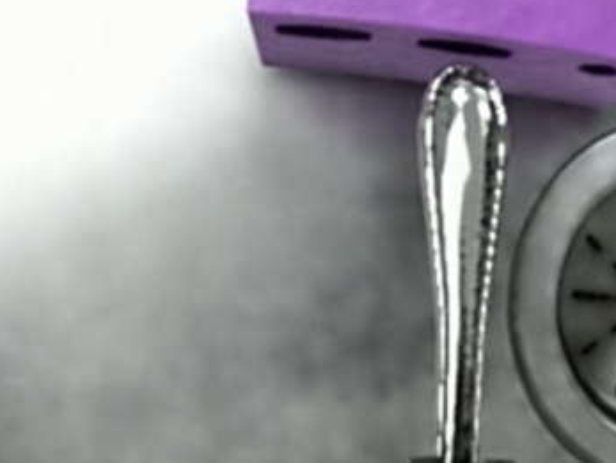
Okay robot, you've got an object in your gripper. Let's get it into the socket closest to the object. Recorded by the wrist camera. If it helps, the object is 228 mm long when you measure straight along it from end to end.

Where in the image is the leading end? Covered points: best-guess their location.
(463, 66)

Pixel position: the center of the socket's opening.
(465, 48)

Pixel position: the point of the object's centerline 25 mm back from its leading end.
(463, 166)

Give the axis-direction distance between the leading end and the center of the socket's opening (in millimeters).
4.6 mm

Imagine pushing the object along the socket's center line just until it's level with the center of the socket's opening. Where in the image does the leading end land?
(464, 48)

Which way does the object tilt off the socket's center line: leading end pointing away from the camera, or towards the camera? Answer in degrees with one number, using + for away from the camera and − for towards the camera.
10

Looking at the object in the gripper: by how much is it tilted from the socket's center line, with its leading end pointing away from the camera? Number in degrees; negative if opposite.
10

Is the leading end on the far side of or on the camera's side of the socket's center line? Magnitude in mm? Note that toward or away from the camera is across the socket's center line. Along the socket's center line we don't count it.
camera's side, 0.1 mm

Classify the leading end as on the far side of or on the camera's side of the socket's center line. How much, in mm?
camera's side, 0.1 mm

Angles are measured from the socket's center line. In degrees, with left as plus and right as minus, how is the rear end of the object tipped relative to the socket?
-4°

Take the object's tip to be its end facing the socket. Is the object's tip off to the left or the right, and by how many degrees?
The left, 4°
